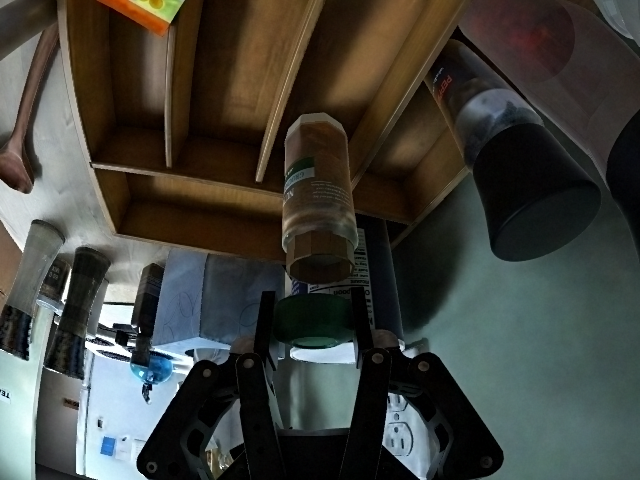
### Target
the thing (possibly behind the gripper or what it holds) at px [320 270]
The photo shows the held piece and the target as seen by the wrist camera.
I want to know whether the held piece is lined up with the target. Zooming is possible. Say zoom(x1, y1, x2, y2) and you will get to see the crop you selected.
zoom(220, 230, 360, 370)
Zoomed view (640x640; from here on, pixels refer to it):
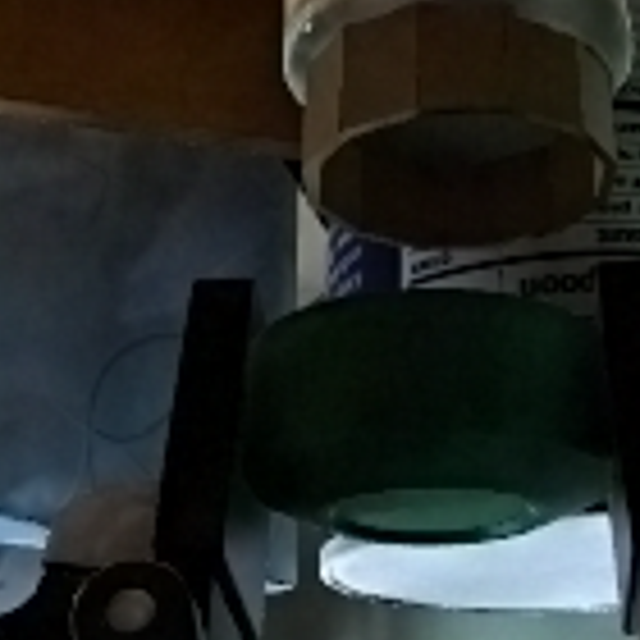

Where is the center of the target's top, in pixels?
(458, 186)

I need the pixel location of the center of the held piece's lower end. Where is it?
(429, 360)

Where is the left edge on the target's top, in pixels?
(299, 189)

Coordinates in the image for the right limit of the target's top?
(617, 181)

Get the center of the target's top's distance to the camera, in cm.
15.0 cm

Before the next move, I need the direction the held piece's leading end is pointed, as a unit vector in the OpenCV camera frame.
[-0.02, -0.82, 0.57]

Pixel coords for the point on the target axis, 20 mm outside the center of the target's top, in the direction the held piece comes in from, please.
(464, 355)

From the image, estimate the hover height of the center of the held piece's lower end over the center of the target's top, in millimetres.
16.7

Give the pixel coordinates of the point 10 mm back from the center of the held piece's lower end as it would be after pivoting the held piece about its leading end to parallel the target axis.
(431, 445)

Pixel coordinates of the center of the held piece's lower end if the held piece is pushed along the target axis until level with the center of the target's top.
(427, 226)

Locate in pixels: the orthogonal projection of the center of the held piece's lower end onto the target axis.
(463, 326)

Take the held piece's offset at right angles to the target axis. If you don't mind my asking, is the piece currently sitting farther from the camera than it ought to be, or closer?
farther

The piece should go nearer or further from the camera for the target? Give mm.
Nearer, 10.2 mm.

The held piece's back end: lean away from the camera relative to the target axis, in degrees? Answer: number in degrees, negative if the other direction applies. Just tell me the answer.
-1

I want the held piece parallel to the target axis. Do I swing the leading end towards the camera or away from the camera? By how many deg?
1 degree towards
